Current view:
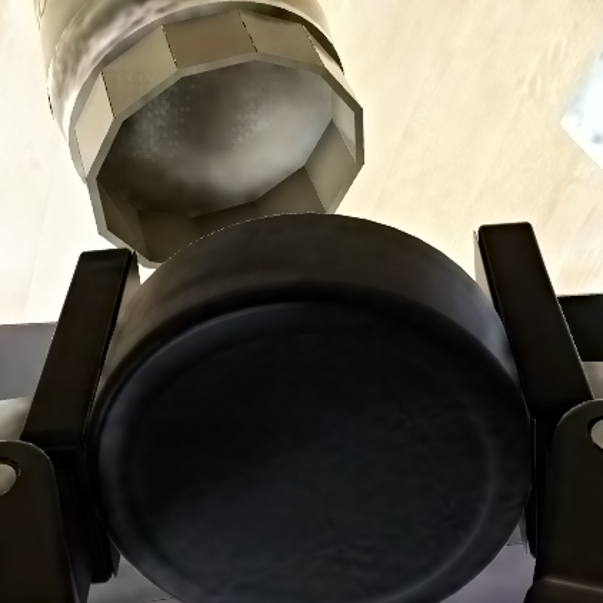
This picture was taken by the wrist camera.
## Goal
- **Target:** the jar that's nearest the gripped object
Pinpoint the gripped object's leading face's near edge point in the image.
[260, 210]
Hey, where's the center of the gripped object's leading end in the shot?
[309, 383]
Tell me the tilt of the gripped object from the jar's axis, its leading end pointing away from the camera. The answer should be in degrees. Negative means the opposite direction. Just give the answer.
18
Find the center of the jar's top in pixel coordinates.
[231, 171]
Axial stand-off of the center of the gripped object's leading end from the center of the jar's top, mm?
39.1 mm
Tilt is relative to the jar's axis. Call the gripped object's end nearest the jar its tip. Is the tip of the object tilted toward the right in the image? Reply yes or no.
yes
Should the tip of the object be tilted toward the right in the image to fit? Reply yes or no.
no
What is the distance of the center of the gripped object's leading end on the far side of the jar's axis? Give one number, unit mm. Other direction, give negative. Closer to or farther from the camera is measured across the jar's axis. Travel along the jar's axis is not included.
-0.6
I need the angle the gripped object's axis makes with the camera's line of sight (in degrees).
40
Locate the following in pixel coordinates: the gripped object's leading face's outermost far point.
[352, 536]
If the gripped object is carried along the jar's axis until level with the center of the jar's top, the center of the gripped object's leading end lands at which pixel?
[227, 169]
